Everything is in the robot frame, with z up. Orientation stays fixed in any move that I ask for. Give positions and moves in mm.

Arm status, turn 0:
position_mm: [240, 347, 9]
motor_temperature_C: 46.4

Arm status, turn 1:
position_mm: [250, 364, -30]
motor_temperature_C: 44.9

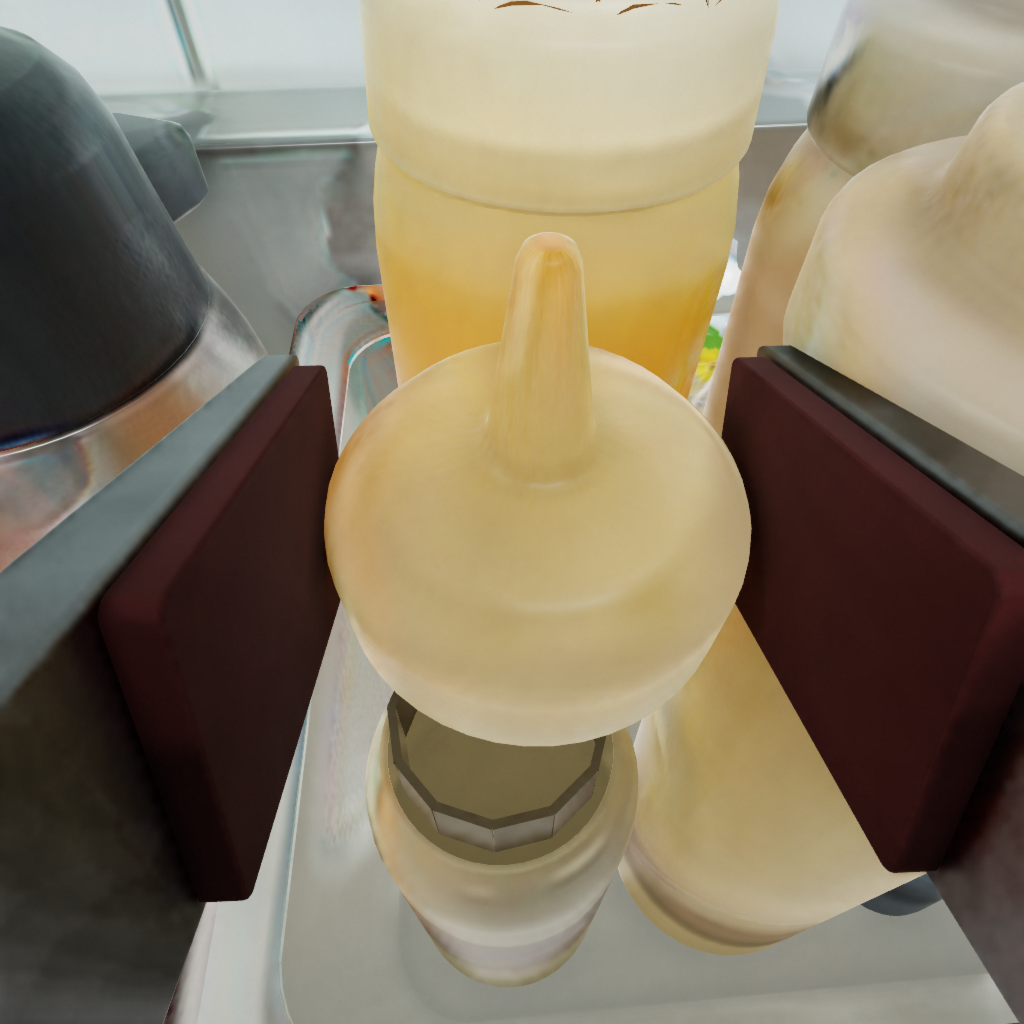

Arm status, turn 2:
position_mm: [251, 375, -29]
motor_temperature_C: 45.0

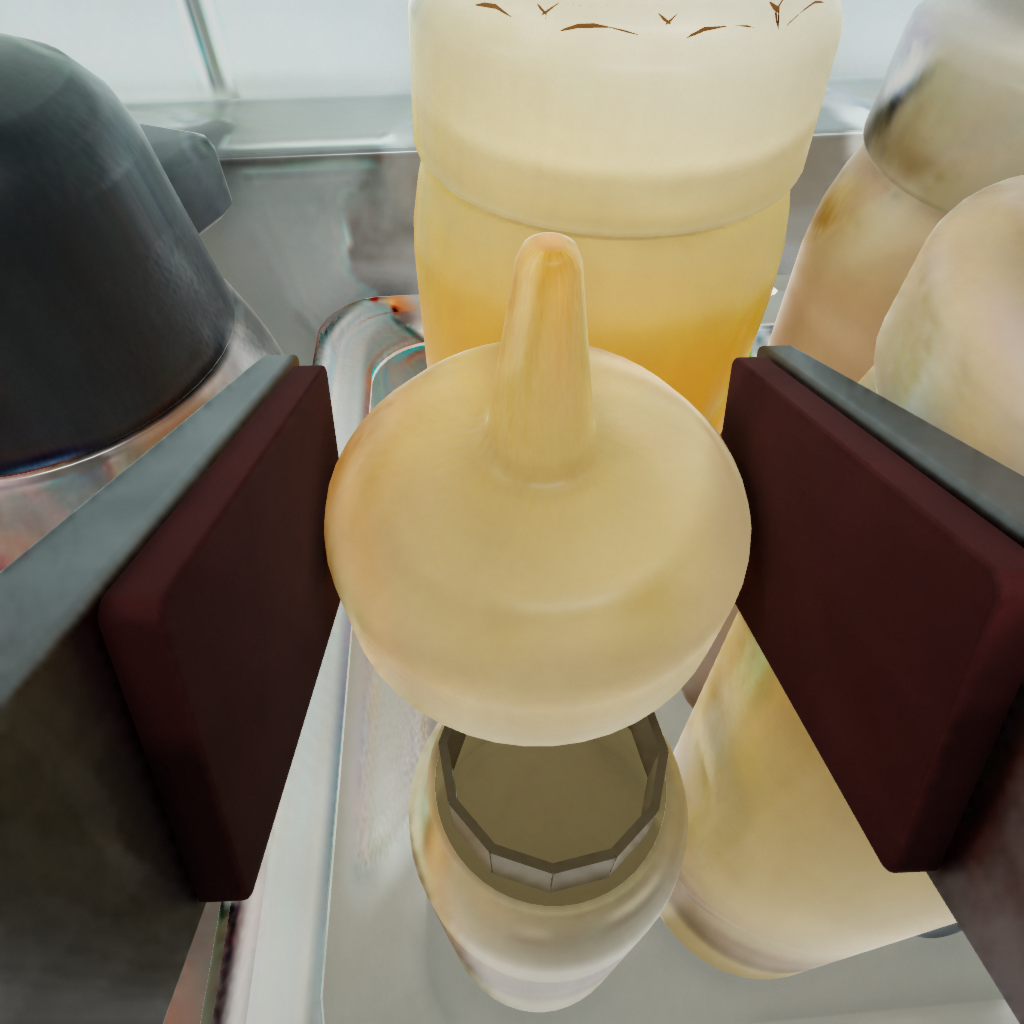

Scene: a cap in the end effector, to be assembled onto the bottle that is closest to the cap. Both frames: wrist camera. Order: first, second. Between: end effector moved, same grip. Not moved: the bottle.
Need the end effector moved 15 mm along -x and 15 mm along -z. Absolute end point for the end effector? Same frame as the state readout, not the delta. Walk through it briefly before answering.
Now at [251, 375, -29]
Move by [-15, 0, -15]
x: 251 - 15 = 236
y: 375 + 0 = 375
z: -29 - 15 = -44
Answer: [236, 375, -44]

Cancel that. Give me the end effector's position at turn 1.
[250, 364, -30]
